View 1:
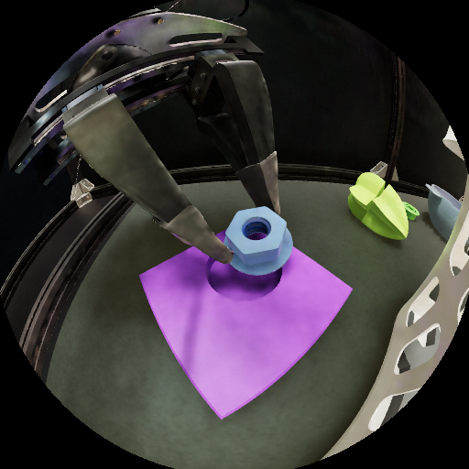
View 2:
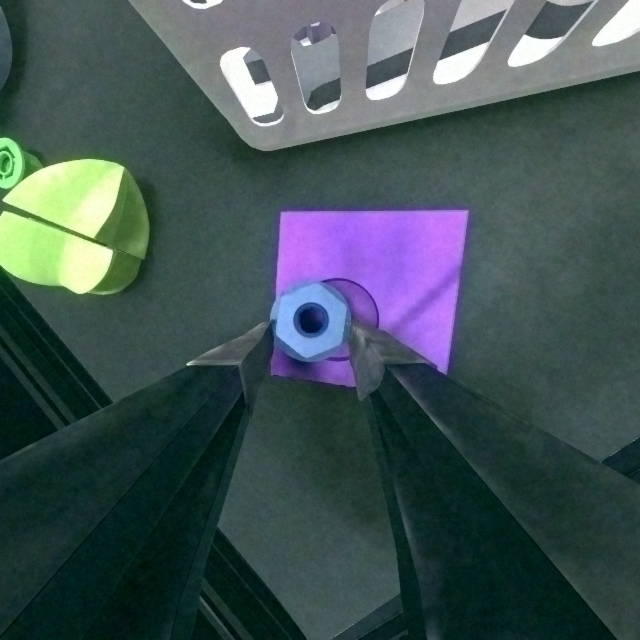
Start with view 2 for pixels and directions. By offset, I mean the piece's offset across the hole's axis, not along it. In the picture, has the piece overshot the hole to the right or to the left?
It has overshot to the left.

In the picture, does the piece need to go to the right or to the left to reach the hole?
It needs to go to the right.

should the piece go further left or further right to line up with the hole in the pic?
further right

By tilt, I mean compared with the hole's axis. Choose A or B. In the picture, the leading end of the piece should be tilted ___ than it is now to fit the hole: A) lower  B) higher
B

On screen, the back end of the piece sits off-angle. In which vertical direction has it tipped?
Up

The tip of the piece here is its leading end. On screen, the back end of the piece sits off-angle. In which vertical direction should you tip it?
Down

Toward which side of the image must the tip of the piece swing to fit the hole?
Right

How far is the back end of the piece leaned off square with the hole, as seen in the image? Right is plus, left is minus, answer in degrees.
13°

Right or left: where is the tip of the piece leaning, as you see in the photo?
left
